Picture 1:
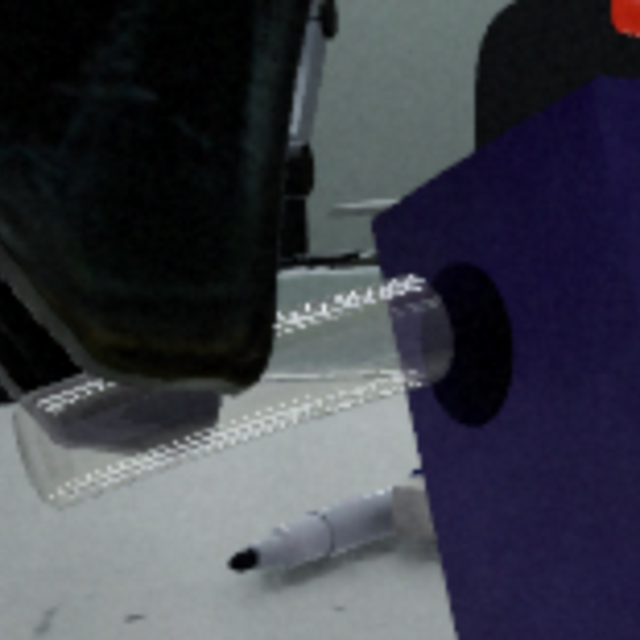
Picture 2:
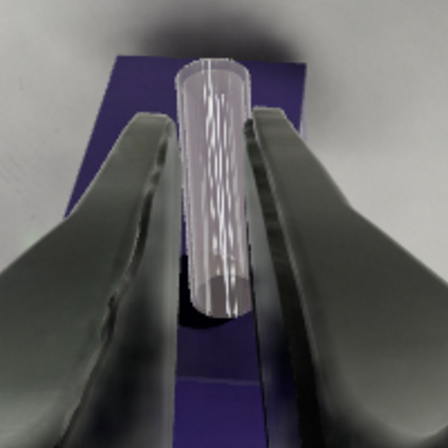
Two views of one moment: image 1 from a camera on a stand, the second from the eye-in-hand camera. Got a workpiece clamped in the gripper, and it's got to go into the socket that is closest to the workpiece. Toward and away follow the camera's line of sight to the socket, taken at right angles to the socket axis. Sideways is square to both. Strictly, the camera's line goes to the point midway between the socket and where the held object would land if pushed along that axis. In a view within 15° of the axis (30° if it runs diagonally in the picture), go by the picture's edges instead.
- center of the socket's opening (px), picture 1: (464, 344)
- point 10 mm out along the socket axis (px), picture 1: (358, 357)
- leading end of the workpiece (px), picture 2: (225, 294)
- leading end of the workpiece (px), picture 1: (418, 329)
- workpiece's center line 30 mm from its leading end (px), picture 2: (214, 107)
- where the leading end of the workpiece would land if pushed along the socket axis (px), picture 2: (226, 303)
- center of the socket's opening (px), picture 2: (201, 288)
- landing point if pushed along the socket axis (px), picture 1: (436, 327)
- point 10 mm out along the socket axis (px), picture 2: (198, 237)
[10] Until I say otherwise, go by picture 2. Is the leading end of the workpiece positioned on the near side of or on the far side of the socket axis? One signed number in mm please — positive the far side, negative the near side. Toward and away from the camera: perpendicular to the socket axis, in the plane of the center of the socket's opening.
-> -3
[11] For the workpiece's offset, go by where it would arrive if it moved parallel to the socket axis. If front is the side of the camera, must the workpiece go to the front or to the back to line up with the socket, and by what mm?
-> To the back, 3 mm.
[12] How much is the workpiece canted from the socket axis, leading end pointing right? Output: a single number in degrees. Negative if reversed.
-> +0.6
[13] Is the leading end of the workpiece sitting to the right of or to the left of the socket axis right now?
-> right
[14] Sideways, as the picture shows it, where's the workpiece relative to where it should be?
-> Too far right
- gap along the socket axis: 2 mm
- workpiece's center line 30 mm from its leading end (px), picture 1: (95, 432)
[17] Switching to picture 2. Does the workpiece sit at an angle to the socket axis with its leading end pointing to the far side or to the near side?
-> near side
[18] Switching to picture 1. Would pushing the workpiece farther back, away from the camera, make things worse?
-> Yes
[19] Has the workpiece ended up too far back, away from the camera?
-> Yes
